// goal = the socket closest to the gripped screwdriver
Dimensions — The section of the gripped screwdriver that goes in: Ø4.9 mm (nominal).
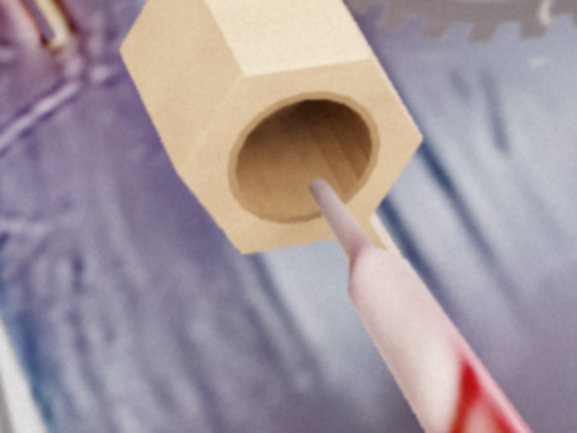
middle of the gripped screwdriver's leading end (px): (316, 184)
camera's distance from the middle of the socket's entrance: 17.6 cm
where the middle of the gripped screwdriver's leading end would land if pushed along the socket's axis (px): (303, 159)
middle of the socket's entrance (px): (304, 159)
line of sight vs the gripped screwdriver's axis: 45 degrees

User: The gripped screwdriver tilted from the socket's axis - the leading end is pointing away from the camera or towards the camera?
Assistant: towards

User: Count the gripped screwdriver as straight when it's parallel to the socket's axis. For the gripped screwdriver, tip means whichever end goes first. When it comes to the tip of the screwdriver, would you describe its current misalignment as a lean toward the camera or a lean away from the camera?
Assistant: Toward

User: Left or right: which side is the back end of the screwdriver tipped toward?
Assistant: Right

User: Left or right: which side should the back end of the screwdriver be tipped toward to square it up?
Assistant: Left
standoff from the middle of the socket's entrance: 3 mm
